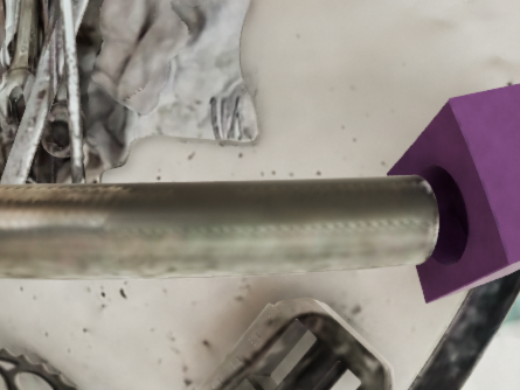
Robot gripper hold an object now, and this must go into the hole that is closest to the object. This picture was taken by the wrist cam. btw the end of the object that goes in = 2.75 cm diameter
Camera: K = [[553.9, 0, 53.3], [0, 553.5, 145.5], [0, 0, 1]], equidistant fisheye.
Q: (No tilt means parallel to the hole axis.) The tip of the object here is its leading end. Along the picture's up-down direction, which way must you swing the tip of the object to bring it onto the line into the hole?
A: Upward
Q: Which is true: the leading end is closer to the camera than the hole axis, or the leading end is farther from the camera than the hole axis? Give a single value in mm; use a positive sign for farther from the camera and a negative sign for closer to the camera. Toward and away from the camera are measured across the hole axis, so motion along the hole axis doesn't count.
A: 1.6
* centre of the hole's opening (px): [439, 215]
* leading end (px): [416, 219]
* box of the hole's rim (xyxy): [414, 165, 468, 265]
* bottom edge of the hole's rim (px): [449, 265]
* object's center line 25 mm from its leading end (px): [346, 224]
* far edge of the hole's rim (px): [416, 222]
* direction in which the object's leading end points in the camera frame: [0.99, -0.02, -0.12]
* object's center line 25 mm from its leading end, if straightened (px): [347, 238]
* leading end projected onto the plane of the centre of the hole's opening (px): [436, 214]
